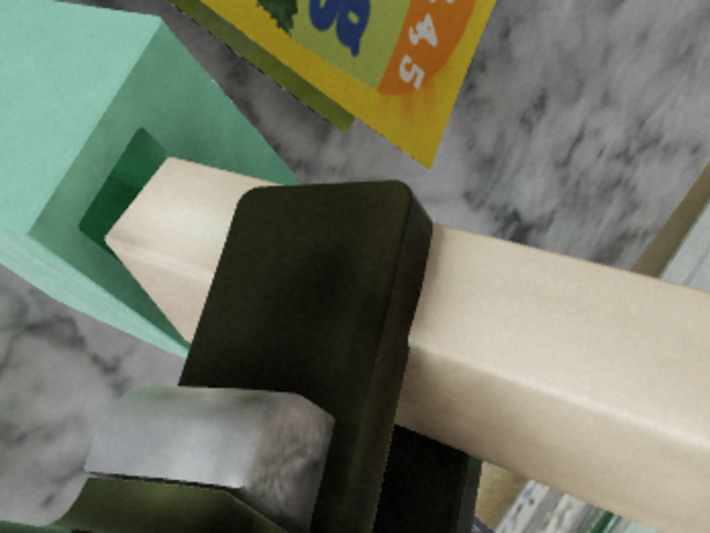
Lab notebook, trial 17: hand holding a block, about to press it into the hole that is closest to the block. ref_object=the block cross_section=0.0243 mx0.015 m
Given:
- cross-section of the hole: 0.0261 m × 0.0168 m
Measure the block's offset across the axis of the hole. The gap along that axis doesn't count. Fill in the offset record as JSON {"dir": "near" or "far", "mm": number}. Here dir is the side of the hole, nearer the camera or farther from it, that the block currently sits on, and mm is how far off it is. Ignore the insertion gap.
{"dir": "near", "mm": 2.0}
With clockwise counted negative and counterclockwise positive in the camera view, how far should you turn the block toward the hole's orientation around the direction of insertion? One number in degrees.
+10°
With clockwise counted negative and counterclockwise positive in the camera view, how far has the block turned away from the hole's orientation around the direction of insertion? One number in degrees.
-10°
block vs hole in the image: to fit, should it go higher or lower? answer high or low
high
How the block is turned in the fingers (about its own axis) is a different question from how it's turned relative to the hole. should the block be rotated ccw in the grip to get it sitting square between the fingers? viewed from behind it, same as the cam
yes
